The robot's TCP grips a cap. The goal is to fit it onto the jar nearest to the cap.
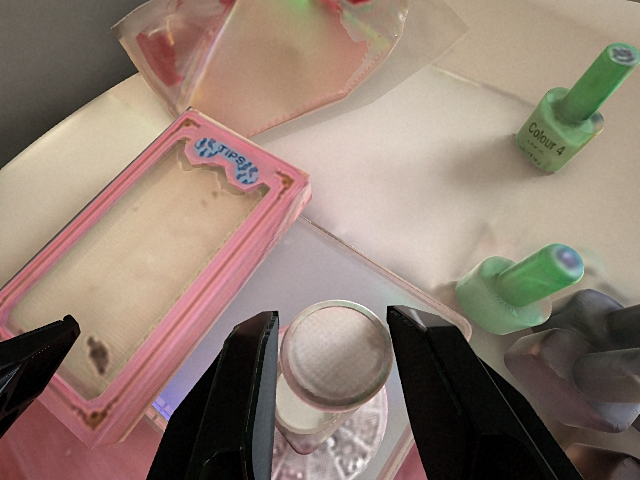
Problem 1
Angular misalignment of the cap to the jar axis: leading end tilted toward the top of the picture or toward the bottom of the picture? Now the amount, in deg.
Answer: Down, 11°

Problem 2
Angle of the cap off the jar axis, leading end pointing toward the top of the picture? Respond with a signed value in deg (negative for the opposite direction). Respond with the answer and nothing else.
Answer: -11

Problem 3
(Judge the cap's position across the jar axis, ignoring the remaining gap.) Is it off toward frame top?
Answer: Yes

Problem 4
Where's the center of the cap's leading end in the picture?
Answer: (335, 356)

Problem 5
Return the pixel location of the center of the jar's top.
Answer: (307, 392)

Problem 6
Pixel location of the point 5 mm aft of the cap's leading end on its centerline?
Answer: (336, 351)

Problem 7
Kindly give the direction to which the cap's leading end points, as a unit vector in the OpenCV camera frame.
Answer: [-0.02, 0.54, 0.84]

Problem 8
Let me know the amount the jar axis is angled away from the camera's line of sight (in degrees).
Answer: 3°

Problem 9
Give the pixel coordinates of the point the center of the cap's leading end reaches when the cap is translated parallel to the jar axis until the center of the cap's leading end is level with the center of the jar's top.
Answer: (334, 361)
